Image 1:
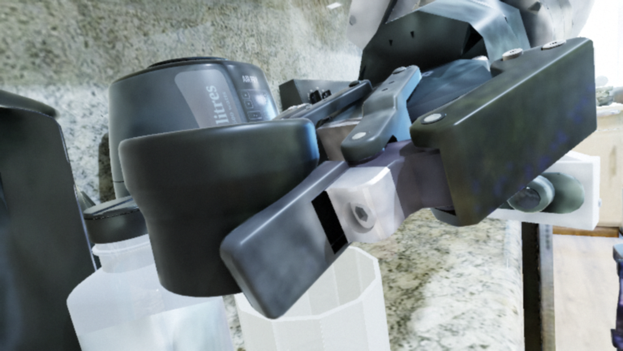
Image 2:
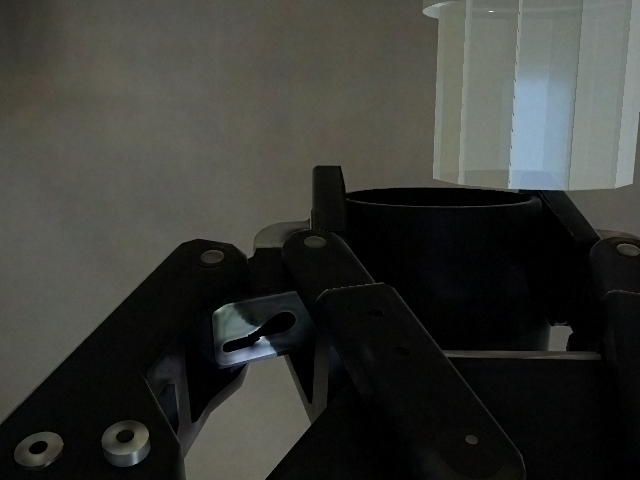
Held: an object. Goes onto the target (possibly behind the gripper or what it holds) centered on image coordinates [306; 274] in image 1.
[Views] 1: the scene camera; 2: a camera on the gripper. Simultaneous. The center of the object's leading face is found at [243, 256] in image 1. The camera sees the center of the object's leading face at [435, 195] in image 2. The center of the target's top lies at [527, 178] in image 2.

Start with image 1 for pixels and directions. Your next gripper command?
Move the object 17.1 mm right and 11.1 mm towards the camera. Then slide it straight on.

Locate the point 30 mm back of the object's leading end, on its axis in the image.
[226, 158]

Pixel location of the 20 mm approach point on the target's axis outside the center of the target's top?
[295, 206]

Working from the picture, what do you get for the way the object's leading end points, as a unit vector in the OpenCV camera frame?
[0.12, 0.98, 0.16]

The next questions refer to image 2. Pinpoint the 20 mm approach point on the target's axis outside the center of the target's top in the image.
[521, 267]

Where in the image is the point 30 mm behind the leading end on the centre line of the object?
[433, 319]

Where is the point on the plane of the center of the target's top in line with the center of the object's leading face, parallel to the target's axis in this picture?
[436, 173]

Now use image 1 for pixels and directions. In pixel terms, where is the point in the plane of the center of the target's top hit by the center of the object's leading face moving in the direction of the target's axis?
[246, 271]
